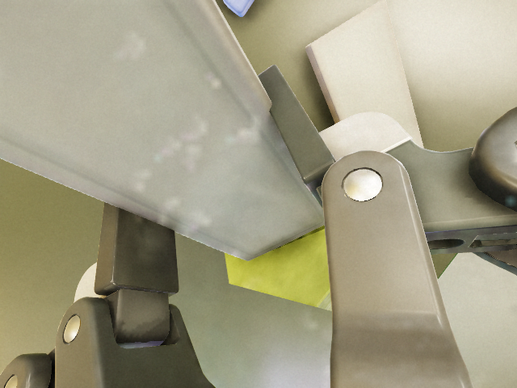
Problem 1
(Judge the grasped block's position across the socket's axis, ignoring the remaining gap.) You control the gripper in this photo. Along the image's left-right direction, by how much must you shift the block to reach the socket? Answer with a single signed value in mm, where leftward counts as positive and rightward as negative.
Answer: -1.9 mm

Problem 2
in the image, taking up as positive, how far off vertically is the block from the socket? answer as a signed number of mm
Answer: -2.7 mm

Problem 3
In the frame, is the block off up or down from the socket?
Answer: down

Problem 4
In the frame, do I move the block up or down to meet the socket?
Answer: up

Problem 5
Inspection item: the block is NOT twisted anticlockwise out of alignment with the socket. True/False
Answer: False
